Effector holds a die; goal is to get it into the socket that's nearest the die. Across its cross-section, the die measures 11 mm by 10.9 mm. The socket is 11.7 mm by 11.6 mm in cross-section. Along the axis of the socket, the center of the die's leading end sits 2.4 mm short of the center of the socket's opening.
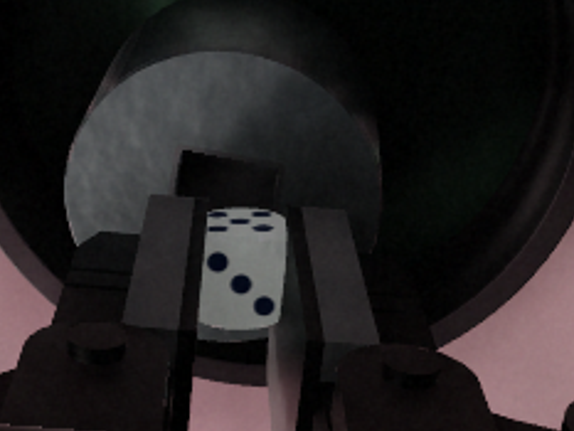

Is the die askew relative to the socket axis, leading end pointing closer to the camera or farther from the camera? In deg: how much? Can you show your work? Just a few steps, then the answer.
If it were straight, the die would be seen about 26° from end-on
It's seen about 19° from end-on
Its tail end leans 26 - 19 = 7° closer to the camera, so its leading end points farther from the camera
So: Farther, 7 degrees
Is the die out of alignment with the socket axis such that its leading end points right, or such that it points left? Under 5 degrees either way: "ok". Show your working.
Leading end at (239, 252)
10 mm back along its center line: (240, 281)
If it were straight, that would be at (233, 290)
The difference has a component of 5.5 px right
At about 9.09 px/mm, that's 5.5 / 9.09 = 0.6 mm
Its tail end leans asin(0.6 / 10) = 3° that way, so its leading end points left
So: ok
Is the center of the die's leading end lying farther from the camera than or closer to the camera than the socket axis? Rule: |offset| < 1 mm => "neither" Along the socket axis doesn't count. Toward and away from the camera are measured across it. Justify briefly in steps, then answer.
Leading end at (239, 252), socket at (222, 204)
Gap along the axis ≈ 2.4 mm
Pushed straight in, it lands at (241, 243)
Its miss has a component of 35.1 px farther from the camera
Scale that way ≈ 7.74 px/mm
Offset = 35.1 / 7.74 = 4.5 mm
So: Farther
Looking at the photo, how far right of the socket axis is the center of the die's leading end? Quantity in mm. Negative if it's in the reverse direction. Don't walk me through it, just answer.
2.9
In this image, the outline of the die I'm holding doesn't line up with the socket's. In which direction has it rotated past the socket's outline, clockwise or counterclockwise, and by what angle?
Counterclockwise, 11°.
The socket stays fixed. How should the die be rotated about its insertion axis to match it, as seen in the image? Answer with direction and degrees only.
clockwise 11 degrees
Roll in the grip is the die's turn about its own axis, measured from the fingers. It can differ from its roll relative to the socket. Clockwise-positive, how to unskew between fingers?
+6°
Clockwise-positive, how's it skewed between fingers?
-6°
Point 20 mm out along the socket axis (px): (207, 280)
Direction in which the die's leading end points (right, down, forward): [-0.03, -0.37, 0.93]
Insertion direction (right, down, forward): [0.05, -0.47, 0.88]
